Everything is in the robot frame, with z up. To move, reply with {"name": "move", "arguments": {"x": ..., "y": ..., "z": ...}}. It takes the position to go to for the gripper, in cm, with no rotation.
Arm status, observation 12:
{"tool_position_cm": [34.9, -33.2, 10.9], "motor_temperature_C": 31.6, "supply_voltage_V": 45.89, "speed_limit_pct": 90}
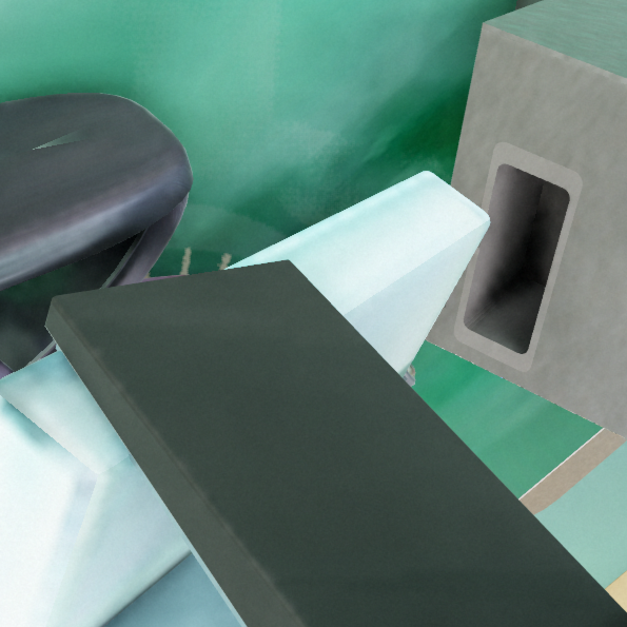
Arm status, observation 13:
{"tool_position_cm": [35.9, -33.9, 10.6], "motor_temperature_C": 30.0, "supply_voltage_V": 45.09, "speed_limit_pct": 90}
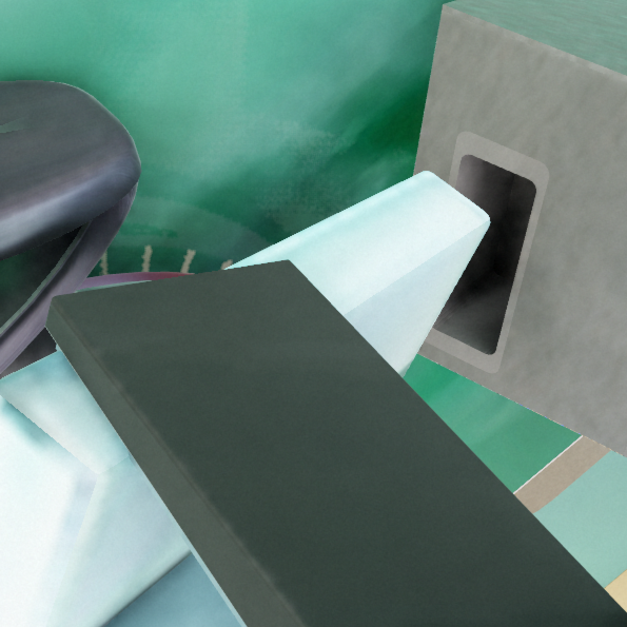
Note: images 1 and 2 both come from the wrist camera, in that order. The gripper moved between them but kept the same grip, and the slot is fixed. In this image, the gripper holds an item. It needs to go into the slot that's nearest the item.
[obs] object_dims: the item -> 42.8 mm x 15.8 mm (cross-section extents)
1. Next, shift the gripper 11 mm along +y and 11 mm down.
{"name": "move", "arguments": {"x": 35.9, "y": -32.8, "z": 9.5}}
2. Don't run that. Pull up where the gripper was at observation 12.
[34.9, -33.2, 10.9]
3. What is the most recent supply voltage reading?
45.09 V
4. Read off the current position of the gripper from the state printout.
[35.9, -33.9, 10.6]
